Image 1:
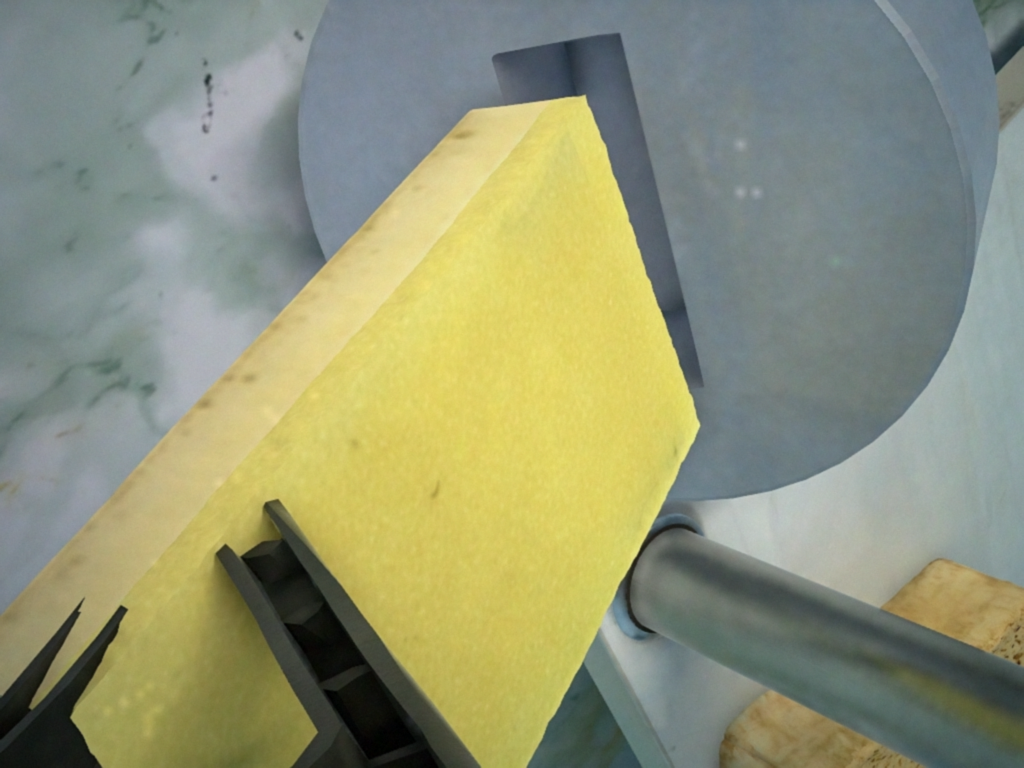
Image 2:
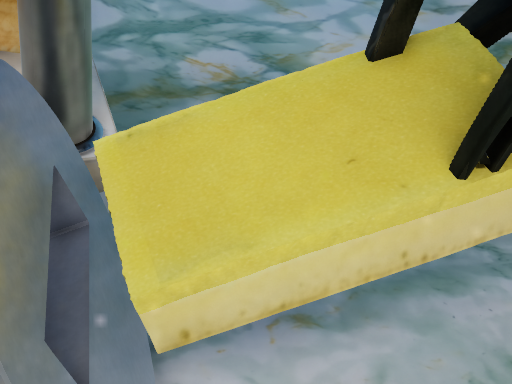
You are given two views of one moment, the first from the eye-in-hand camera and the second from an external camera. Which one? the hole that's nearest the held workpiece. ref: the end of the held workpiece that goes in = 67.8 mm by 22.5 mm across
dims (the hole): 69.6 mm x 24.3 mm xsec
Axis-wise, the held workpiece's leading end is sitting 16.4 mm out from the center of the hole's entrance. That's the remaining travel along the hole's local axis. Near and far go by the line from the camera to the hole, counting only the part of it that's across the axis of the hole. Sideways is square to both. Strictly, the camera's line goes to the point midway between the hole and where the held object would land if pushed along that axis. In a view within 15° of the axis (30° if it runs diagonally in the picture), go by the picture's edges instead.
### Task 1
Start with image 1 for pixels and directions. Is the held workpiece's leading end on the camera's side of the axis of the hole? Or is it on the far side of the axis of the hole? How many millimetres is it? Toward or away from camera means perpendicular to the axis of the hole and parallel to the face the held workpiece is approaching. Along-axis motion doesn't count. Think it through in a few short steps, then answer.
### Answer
Image 1: leading end at (595, 274), hole at (602, 228)
Image 2: leading end at (119, 240), hole at (69, 272)
Let g be the gap along the axis, d the offset away from image 1's camera, and s the offset to the right in image 1
s ≈ 3.4 mm
In image 1 it looks 6.9 mm out along the axis: 0.57 g + 0.82 d - 0.01 s = 6.9
In image 2 it looks 14.8 mm out along the axis: 0.95 g + 0.31 d + 0.02 s = 14.8
Solving: g = 16.5 mm, d = -3.0 mm
Final answer: 3.0 mm to the camera's side
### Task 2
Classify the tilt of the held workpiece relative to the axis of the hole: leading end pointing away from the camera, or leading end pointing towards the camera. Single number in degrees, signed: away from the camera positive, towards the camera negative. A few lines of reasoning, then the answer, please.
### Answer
If it were straight, the held workpiece would be seen about 36° from end-on
It's seen about 46° from end-on
Its rear end leans 46 - 36 = 10° away from the camera, so its leading end points towards the camera
Final answer: -10
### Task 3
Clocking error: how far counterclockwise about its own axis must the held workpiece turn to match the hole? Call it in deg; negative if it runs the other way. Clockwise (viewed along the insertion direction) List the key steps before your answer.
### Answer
Across its leading end, its midline runs from (541, 274) to (651, 274)
Matched to the hole, that would run from (541, 273) to (652, 275)
So it's rolled about 1° counterclockwise
Final answer: -1
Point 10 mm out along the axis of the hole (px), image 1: (583, 255)
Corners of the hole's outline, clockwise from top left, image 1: (489, 52), (621, 31), (705, 388), (588, 389)
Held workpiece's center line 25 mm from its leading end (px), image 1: (528, 370)
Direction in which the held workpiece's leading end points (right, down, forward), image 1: [0.45, -0.65, 0.60]
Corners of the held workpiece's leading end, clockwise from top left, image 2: (91, 140), (113, 196), (152, 357), (127, 299)
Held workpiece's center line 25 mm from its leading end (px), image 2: (208, 210)
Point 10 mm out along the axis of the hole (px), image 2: (104, 260)
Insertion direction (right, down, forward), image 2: [-0.94, 0.33, 0.09]
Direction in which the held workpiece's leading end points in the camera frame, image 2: [-0.94, 0.32, -0.09]
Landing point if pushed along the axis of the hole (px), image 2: (62, 260)
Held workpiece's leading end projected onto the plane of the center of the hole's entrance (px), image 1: (626, 229)
